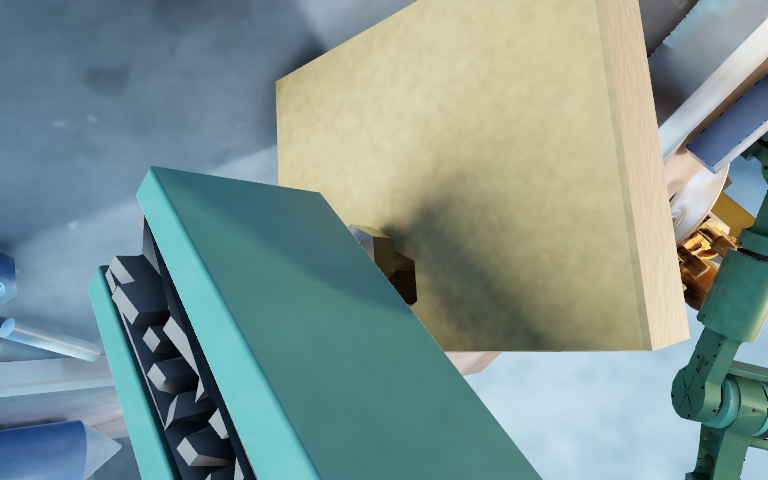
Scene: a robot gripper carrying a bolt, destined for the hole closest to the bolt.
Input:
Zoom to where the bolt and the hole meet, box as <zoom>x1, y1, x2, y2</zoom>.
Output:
<zoom>270, 170, 470, 370</zoom>
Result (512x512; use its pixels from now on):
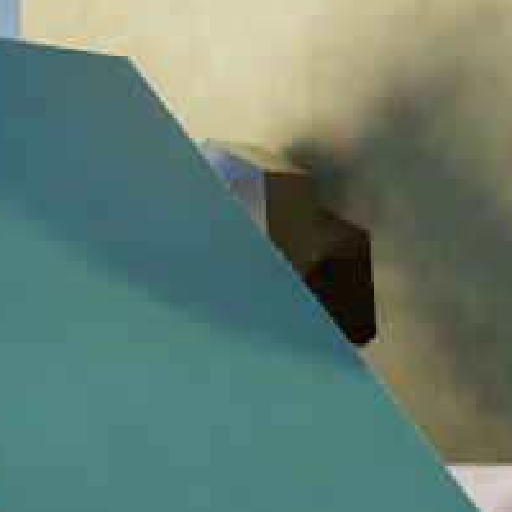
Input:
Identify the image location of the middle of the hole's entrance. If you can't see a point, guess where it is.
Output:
(303, 292)
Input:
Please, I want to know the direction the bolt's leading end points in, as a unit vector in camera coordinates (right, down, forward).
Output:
[0.66, 0.07, 0.75]
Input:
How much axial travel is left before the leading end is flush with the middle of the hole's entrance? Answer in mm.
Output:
2 mm
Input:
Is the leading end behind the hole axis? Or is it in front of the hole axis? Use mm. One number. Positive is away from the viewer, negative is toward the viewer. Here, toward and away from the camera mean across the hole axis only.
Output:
2
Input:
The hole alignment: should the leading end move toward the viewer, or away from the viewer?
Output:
Toward
